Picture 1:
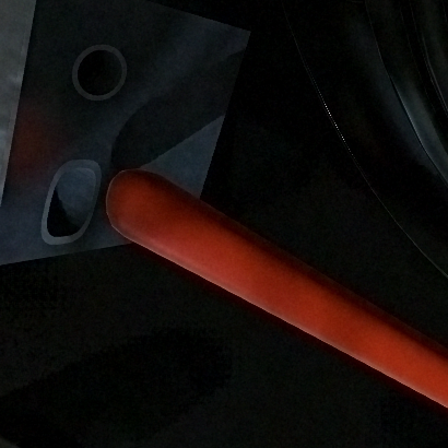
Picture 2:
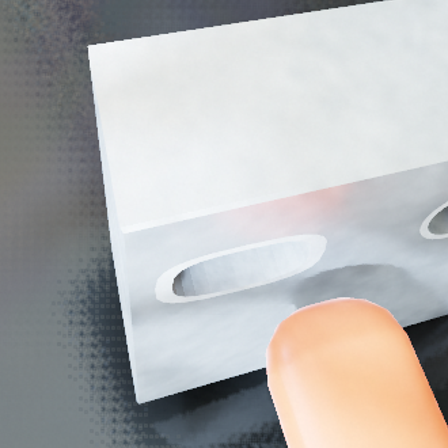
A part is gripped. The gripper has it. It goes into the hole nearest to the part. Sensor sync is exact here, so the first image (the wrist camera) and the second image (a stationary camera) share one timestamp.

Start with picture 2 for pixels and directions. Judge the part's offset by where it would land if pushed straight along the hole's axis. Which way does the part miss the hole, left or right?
right
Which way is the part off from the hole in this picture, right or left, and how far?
Right, 7.2 mm
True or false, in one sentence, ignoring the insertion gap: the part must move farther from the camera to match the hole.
False, it must not move farther from the camera.
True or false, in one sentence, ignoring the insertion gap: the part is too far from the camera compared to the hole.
True, it is too far from the camera.
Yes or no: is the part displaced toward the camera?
No
